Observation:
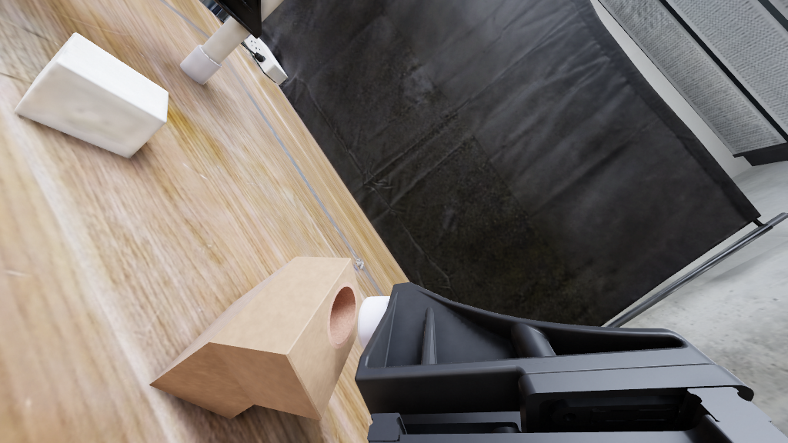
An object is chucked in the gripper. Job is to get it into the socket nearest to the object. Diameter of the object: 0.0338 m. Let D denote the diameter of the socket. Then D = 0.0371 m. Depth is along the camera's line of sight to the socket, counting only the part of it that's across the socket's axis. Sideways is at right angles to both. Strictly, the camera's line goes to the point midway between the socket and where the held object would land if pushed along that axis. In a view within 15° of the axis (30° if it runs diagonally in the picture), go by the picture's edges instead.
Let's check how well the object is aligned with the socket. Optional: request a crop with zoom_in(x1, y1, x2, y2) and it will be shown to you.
zoom_in(270, 250, 400, 380)
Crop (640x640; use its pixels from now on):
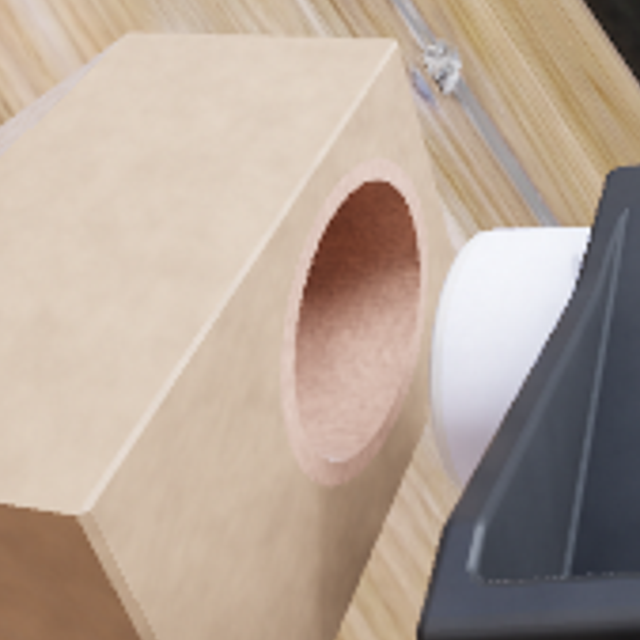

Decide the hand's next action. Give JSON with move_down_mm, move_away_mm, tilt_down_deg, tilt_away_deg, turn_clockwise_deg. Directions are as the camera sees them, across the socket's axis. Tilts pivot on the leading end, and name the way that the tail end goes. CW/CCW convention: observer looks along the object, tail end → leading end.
{"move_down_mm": -4.1, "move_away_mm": -0.4, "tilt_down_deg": 5, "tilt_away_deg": 5, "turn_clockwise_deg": 0}
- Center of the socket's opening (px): (363, 314)
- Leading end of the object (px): (483, 359)
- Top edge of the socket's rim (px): (386, 181)
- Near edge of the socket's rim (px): (299, 306)
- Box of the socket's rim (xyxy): [293, 179, 420, 460]
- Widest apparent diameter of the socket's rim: 285 px
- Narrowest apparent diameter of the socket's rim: 117 px
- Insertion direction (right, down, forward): [-0.96, 0.02, 0.27]
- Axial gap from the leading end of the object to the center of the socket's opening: 18.8 mm
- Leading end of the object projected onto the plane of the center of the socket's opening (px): (359, 346)
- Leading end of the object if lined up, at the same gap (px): (487, 326)
